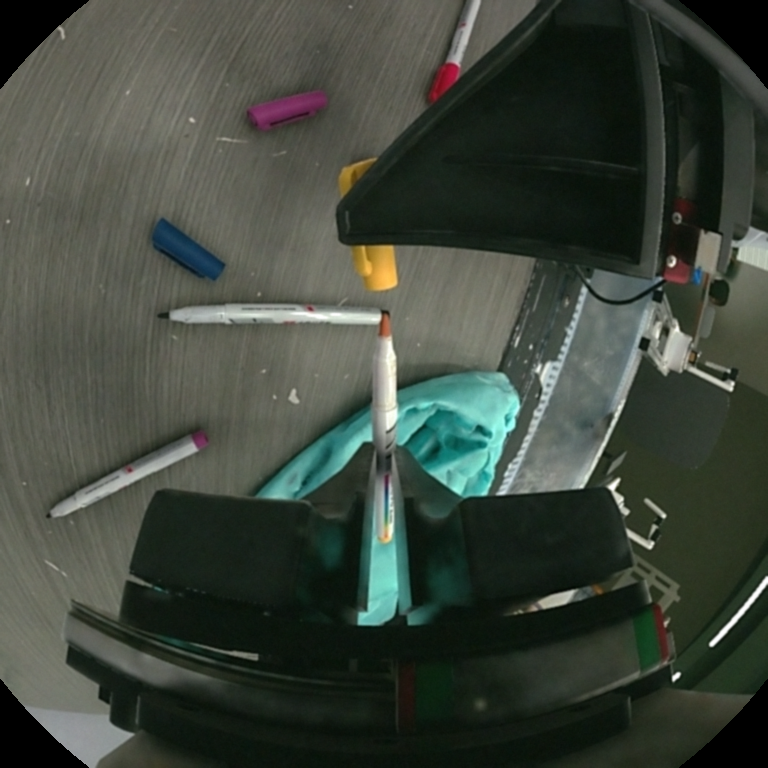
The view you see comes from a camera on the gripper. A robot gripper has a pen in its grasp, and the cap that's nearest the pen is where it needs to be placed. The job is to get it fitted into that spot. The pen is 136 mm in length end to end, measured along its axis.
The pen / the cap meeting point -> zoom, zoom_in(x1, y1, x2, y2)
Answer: zoom_in(290, 240, 430, 380)
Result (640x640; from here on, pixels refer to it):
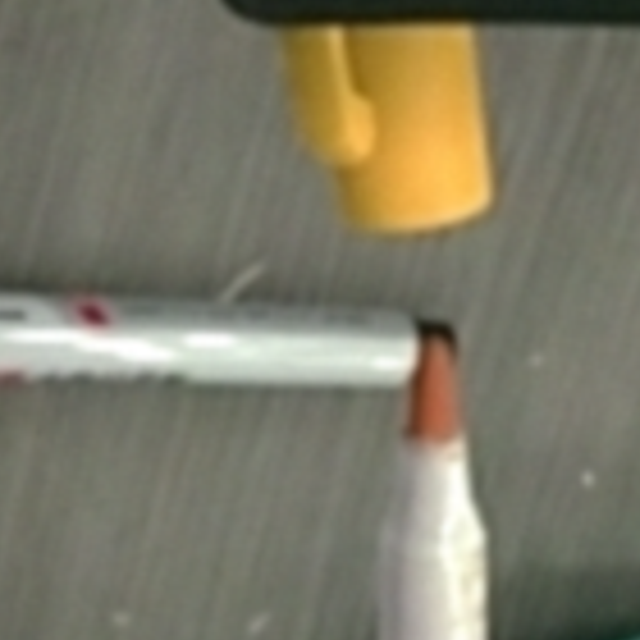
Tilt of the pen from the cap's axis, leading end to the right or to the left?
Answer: Right
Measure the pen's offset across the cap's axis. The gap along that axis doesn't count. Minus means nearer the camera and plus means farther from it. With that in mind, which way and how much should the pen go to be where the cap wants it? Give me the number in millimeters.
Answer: +4.2 mm
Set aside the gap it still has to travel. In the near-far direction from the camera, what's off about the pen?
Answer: It's too near the camera.
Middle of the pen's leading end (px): (432, 338)
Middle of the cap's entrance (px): (415, 209)
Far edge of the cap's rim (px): (413, 193)
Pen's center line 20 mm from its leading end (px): (431, 580)
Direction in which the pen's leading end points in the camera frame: [0.00, -0.83, -0.56]
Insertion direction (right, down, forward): [-0.14, -0.83, -0.53]
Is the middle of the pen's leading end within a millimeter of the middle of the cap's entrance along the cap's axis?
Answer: No
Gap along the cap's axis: 8.5 mm
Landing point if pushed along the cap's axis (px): (415, 225)
